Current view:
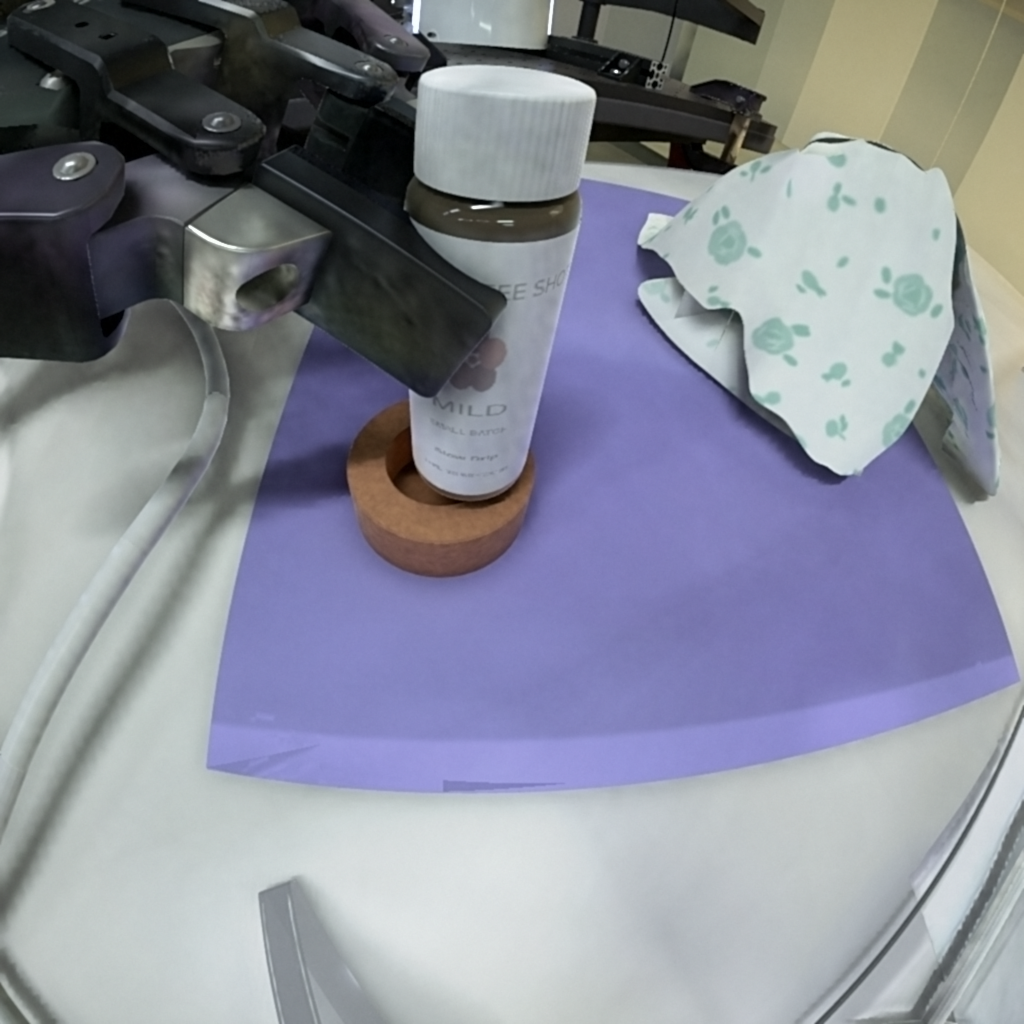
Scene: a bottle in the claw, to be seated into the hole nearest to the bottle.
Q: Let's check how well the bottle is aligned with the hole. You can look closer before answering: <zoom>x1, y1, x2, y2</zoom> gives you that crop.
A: <zoom>150, 110, 710, 670</zoom>
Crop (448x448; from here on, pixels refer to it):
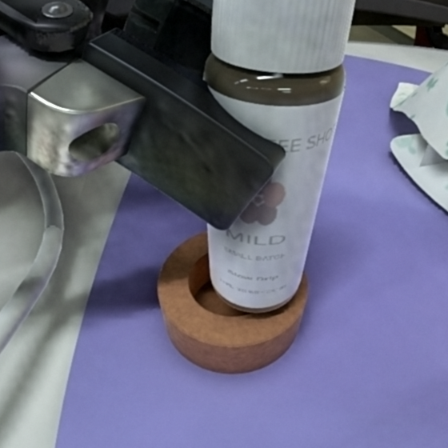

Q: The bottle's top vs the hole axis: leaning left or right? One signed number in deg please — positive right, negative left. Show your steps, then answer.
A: Leading end at (255, 278)
50 mm back along its center line: (270, 112)
If it were straight, that would be at (273, 109)
The difference has a component of 3.1 px left
At about 5.51 px/mm, that's 3.1 / 5.51 = 0.6 mm
Its top leans asin(0.6 / 50) = 1° that way, so its leading end points right
Answer: -1

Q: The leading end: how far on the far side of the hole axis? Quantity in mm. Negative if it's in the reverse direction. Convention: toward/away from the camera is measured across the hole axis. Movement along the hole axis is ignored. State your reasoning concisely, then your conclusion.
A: Leading end at (255, 278), hole at (232, 279)
Gap along the axis ≈ 4.2 mm
Pushed straight in, it lands at (254, 288)
Its miss has a component of 7.6 px towards the camera
Scale that way ≈ 2.81 px/mm
Offset = 7.6 / 2.81 = 2.7 mm
Answer: -2.7

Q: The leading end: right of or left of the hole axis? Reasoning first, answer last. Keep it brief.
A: Leading end at (255, 278), hole at (232, 279)
Gap along the axis ≈ 4.2 mm
Pushed straight in, it lands at (254, 288)
Its miss has a component of 22.0 px right
Scale that way ≈ 3.57 px/mm
Offset = 22.0 / 3.57 = 6.2 mm
Answer: right

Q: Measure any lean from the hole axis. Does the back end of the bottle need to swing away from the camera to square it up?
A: Yes

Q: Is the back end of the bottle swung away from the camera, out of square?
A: No
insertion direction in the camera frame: [-0.13, 0.54, 0.83]
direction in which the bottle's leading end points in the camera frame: [-0.12, 0.52, 0.85]
